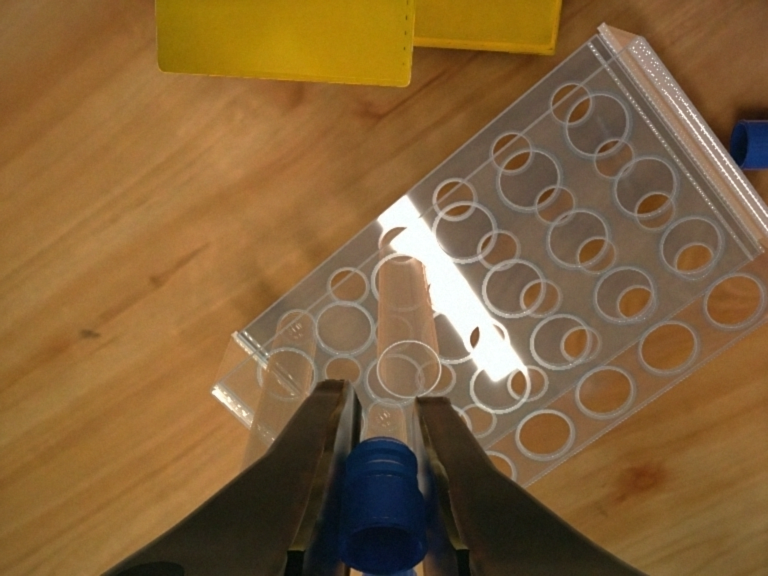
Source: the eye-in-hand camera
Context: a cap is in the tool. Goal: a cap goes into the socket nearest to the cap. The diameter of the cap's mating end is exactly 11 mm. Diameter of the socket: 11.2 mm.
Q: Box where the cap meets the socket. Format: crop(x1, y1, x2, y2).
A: crop(240, 266, 550, 576)
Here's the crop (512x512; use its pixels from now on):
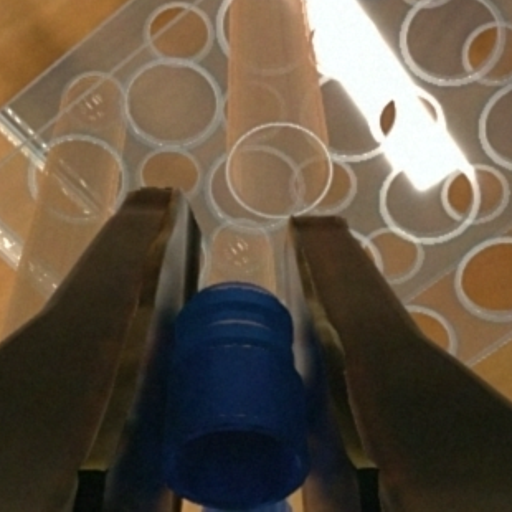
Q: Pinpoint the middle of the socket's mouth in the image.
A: (279, 170)
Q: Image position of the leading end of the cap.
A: (234, 313)
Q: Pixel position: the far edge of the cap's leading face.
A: (235, 350)
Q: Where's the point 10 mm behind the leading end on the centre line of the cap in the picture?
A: (234, 402)
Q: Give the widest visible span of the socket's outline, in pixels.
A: 101
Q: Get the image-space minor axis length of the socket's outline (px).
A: 89
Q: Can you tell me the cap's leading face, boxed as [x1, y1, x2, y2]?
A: [176, 275, 292, 349]
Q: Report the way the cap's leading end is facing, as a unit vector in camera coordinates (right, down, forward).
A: [0.00, -0.64, 0.77]
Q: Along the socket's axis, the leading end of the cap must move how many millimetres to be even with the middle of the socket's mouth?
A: 28.3 mm
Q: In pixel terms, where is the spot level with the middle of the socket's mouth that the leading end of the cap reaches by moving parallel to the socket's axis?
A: (236, 172)
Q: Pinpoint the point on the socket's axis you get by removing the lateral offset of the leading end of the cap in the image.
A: (285, 311)
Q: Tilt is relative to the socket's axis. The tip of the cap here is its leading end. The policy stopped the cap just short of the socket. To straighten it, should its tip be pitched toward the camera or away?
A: Its tip should be pitched away from the camera.
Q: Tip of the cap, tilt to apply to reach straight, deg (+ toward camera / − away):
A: -17°
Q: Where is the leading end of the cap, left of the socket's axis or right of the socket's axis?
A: left
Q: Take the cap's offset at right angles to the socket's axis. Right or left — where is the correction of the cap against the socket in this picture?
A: Right
